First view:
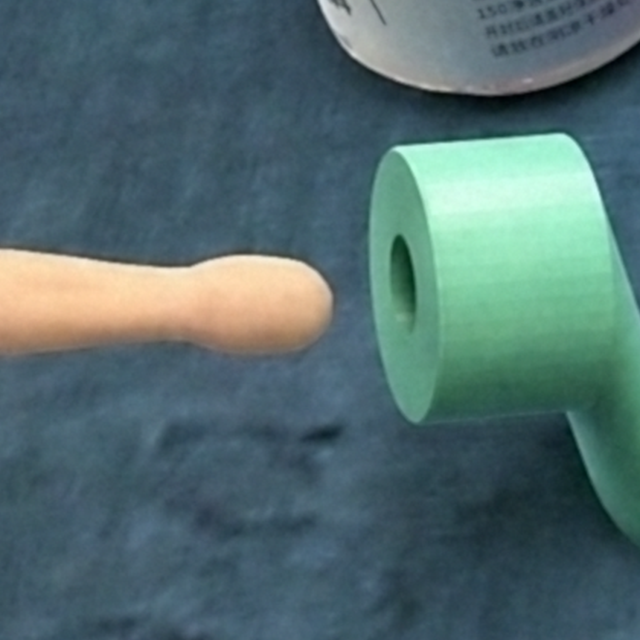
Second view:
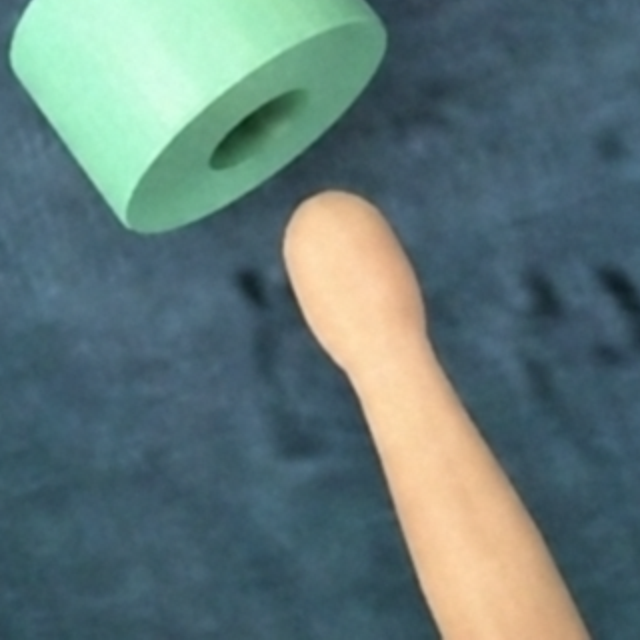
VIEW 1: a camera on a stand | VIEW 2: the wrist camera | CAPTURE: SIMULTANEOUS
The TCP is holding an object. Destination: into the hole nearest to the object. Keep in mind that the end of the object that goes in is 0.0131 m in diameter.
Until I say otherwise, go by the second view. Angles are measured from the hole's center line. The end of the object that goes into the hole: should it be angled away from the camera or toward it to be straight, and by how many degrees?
Away from the camera, 9.1°
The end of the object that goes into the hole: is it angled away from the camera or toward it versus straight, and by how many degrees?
Toward the camera, 9.1°
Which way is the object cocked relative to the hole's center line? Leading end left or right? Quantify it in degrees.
right, 13.3°
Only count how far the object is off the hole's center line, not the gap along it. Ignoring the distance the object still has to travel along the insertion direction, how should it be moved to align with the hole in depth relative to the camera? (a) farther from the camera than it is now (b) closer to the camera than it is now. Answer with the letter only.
b
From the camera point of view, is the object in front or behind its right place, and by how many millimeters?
Behind, 2.7 mm
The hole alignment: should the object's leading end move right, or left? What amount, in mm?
left, 0.3 mm
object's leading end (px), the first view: (331, 306)
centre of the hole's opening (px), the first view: (402, 286)
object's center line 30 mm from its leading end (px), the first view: (108, 303)
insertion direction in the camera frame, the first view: [0.99, -0.08, 0.14]
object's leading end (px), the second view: (315, 197)
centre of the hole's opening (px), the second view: (259, 130)
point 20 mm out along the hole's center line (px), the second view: (366, 267)
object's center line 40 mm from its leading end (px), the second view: (467, 532)
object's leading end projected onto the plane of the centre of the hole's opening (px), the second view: (266, 133)
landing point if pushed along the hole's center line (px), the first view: (400, 300)
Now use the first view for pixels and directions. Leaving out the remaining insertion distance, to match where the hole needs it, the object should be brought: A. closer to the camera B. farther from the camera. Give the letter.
A
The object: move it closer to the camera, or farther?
Closer
